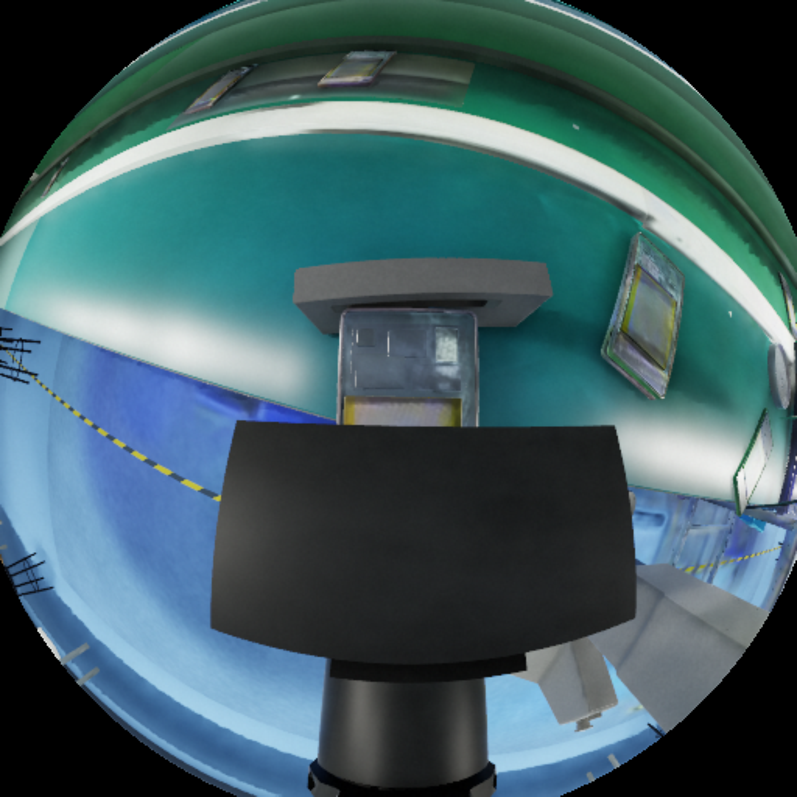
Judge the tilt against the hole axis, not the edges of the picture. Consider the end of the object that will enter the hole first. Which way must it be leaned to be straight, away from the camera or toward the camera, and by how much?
Away from the camera, 2°
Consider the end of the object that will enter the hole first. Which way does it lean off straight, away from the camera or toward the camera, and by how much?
Toward the camera, 2°
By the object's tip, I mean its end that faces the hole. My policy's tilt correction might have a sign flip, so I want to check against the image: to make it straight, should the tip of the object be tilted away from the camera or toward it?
The tip should be tilted away from the camera.
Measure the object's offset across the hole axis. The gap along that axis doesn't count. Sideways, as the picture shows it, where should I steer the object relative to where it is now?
Further right
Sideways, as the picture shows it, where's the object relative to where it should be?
Too far left
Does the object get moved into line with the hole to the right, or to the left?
right
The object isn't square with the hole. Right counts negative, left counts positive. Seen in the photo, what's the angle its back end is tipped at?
4°
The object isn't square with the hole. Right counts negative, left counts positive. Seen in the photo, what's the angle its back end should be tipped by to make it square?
-4°
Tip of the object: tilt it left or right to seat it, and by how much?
Left by 4°
